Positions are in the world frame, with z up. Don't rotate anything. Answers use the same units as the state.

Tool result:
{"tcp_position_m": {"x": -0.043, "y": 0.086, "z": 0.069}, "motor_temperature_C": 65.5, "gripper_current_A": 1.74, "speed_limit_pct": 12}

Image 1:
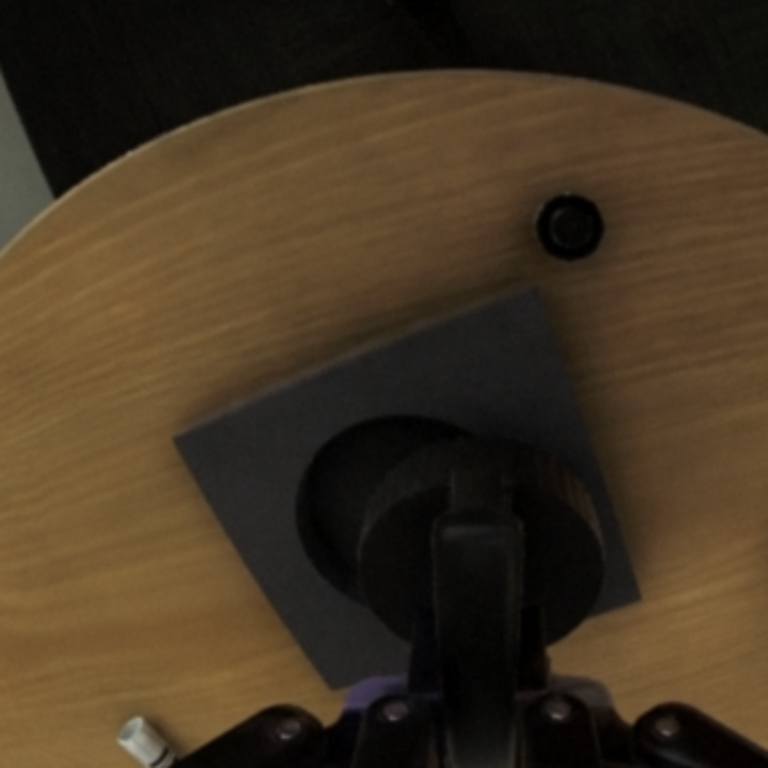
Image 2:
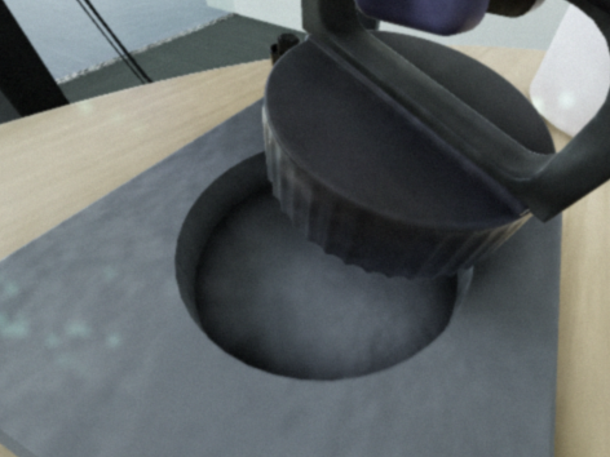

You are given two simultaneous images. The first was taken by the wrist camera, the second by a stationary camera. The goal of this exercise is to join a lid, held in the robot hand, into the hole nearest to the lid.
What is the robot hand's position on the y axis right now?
0.086
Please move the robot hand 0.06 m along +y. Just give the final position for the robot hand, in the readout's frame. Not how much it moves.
{"x": -0.043, "y": 0.146, "z": 0.069}
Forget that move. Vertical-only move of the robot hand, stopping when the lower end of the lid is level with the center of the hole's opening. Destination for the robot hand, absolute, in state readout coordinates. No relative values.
{"x": -0.043, "y": 0.086, "z": 0.061}
